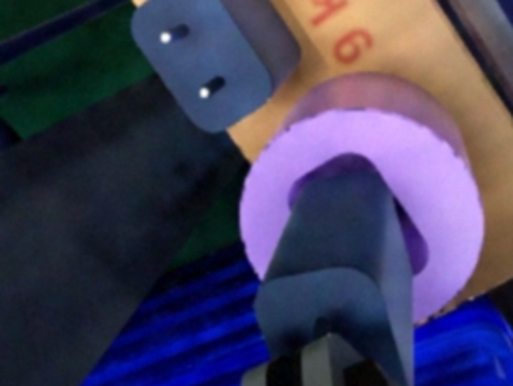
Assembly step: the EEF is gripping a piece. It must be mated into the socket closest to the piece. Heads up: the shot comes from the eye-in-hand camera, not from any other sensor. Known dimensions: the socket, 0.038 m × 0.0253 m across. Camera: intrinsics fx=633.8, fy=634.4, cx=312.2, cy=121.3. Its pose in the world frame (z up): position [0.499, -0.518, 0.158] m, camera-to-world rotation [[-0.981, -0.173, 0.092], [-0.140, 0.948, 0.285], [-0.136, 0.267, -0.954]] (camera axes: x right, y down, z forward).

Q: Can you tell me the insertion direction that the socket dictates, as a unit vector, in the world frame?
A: [0.00, 0.00, -1.00]
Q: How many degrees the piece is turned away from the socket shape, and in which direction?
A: 19° clockwise
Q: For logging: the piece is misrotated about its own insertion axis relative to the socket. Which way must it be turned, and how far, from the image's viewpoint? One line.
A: counterclockwise 19 degrees
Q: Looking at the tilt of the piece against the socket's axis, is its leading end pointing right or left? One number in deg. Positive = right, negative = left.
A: 0
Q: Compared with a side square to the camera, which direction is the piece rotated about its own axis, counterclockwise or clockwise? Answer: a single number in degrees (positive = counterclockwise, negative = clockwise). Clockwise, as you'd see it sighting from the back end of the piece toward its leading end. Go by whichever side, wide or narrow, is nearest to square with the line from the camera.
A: 24
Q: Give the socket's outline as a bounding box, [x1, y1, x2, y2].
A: [287, 152, 429, 296]
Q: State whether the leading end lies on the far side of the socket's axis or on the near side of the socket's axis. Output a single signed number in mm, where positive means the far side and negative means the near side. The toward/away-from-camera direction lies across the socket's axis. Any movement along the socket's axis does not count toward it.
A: 3
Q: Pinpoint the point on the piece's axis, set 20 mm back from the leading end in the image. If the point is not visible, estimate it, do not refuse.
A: (348, 279)
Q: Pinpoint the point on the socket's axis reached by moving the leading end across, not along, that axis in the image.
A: (358, 228)
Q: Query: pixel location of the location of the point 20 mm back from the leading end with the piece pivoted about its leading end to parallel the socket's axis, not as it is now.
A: (349, 276)
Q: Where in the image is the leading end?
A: (355, 237)
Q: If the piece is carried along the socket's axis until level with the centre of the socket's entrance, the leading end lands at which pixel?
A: (355, 236)
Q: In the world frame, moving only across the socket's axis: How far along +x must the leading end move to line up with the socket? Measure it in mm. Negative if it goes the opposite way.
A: 0
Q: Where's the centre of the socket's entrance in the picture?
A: (358, 227)
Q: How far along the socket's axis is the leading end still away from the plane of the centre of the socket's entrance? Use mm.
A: 1 mm
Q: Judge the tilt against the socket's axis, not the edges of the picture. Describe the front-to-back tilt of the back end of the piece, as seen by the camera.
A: Leaning away from the camera
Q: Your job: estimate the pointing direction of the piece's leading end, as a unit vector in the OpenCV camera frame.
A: [0.15, -0.30, 0.94]
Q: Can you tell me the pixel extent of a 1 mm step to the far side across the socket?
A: 3.6
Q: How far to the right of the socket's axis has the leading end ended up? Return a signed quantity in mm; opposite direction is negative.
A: 0
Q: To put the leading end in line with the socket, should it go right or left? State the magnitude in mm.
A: 0 mm
